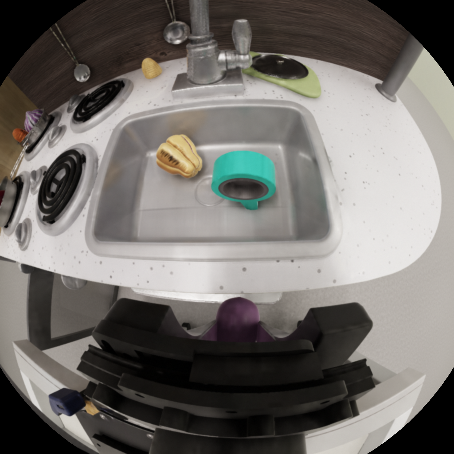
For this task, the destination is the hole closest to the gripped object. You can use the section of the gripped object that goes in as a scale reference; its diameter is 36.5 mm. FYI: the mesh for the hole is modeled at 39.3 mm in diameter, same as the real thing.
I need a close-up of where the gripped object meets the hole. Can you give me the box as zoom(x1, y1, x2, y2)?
zoom(130, 150, 410, 430)
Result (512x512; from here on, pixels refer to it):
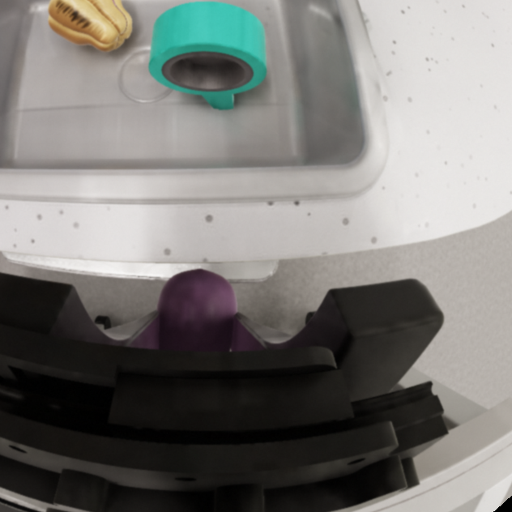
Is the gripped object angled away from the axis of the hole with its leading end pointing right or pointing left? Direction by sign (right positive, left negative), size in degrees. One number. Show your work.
Leading end at [200, 268]
30 mm back along its center line: [195, 328]
If it were straight, that would be at [195, 328]
The difference has a component of 0.7 px left
At about 2.12 px/mm, that's 0.7 / 2.12 = 0.3 mm
Its rear end leans asin(0.3 / 30) = 1° that way, so its leading end points right
Answer: 1
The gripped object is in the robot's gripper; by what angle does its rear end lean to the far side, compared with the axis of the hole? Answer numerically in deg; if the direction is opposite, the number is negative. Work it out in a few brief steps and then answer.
Leading end at [200, 268]
30 mm back along its center line: [195, 328]
If it were straight, that would be at [195, 328]
The difference has a component of 0.5 px to the near side
At about 0.62 px/mm, that's 0.5 / 0.62 = 0.8 mm
Its rear end leans asin(0.8 / 30) = 2° that way, so its leading end points to the far side
Answer: -2
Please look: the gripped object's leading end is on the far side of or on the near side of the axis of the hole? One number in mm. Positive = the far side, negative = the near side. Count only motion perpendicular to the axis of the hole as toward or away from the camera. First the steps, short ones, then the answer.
Leading end at [200, 268], hole at [207, 73]
Gap along the axis ≈ 96.4 mm
Pushed straight in, it lands at [210, 75]
Its miss has a component of 1.7 px to the far side
Scale that way ≈ 0.83 px/mm
Offset = 1.7 / 0.83 = 2.0 mm
Answer: 2.0
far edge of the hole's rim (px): [207, 88]
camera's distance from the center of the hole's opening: 17.4 cm
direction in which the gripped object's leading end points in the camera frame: [0.08, -0.96, 0.27]
